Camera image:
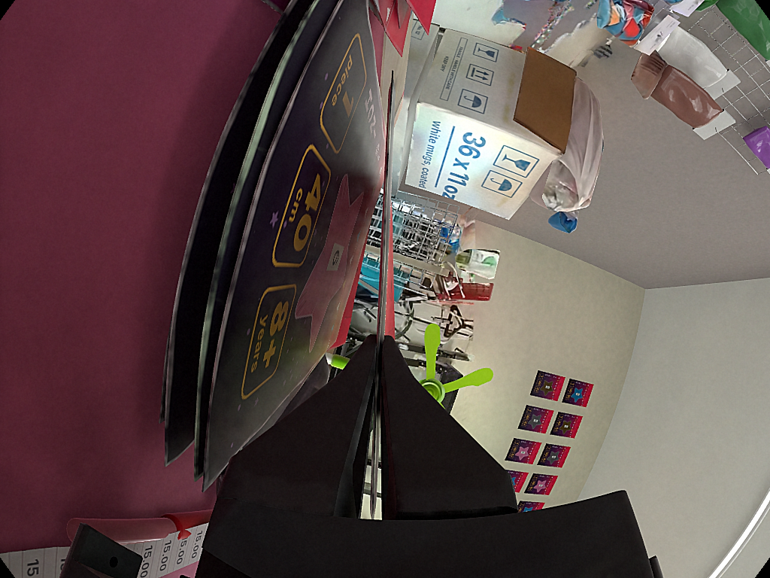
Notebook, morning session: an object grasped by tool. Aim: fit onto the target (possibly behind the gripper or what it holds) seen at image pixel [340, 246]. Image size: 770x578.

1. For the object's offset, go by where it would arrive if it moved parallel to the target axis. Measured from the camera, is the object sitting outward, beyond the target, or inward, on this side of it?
Outward
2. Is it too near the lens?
No
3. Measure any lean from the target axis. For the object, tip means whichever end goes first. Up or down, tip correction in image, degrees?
Up 14°
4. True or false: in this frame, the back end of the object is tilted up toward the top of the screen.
True
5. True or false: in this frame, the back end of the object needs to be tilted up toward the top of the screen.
False
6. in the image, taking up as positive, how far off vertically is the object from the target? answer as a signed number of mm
-20 mm
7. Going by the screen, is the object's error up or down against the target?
The error is down on the screen.
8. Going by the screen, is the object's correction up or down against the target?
The correction is up on the screen.
